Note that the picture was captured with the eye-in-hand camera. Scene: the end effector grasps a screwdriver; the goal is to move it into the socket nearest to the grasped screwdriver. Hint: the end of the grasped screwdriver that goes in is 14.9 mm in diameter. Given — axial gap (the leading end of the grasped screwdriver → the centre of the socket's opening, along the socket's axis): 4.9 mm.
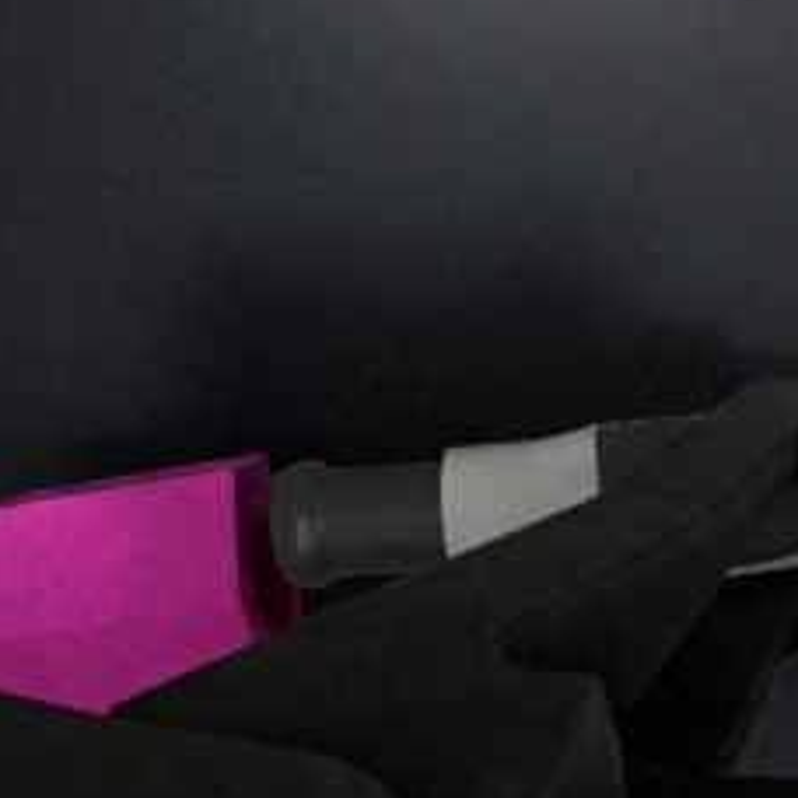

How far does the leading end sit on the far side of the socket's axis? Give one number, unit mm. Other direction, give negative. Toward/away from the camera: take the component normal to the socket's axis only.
-8

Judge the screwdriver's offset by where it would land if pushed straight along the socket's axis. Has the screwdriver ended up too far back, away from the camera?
No

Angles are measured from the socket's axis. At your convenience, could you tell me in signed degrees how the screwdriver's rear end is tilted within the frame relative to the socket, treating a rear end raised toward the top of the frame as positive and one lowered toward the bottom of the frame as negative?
-5°

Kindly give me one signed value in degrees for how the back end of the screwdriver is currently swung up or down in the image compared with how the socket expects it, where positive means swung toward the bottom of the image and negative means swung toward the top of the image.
+5°

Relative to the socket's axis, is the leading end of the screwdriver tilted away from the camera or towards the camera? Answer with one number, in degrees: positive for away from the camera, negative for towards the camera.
5

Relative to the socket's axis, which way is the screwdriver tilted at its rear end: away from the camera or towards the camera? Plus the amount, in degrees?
Towards, 5°

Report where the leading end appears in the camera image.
(288, 525)

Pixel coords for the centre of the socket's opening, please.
(271, 570)

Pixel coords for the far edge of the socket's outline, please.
(288, 566)

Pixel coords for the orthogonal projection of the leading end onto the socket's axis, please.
(310, 565)

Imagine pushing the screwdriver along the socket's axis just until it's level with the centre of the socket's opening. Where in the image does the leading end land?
(246, 531)
